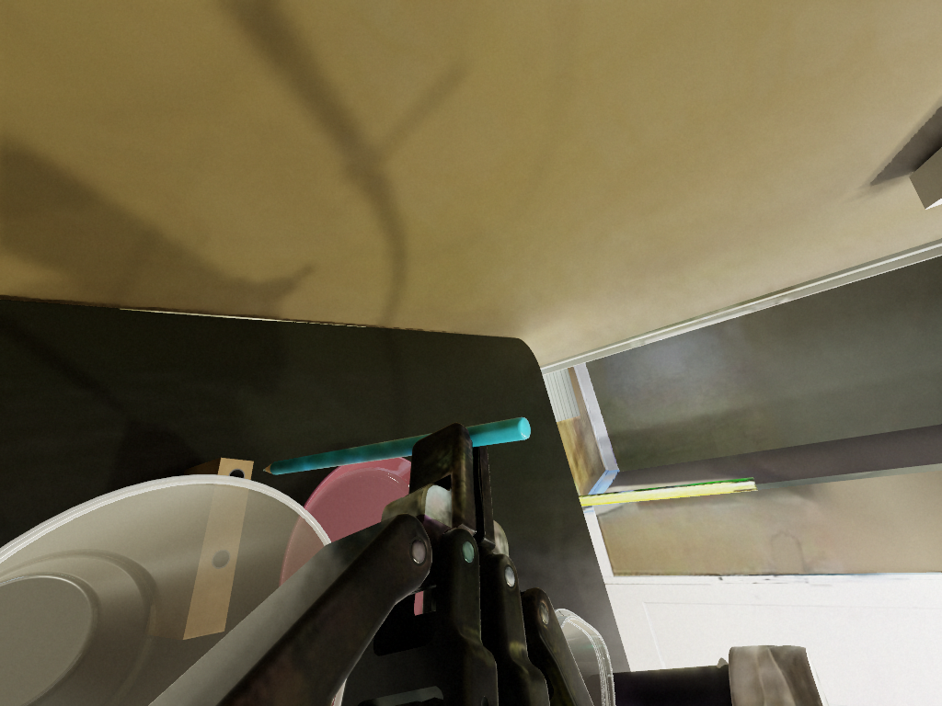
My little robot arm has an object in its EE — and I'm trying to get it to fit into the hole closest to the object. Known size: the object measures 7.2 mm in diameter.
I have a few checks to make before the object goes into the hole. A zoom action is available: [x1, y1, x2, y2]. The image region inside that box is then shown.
[220, 420, 320, 520]
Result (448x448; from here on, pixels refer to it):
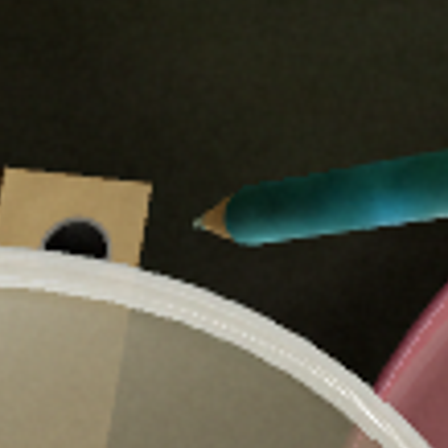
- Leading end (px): (196, 223)
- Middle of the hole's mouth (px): (75, 252)
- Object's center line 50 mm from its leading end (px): (408, 189)
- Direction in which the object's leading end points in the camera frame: [-0.78, 0.25, 0.57]
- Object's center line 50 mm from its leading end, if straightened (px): (433, 157)
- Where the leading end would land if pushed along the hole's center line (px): (116, 245)
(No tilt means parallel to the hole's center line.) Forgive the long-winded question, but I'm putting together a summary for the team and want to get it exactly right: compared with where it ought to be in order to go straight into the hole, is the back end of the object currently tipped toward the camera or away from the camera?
Toward
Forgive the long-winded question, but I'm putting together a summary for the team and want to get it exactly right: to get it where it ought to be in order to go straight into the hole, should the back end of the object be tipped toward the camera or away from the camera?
Away
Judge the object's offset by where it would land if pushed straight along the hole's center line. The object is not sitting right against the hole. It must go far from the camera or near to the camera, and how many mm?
Near to the camera, by 5.3 mm.
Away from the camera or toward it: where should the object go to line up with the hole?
Toward it
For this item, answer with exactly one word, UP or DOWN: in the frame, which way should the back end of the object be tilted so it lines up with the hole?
UP
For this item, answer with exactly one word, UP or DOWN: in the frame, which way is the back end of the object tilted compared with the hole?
DOWN
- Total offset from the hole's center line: 0.0053 m
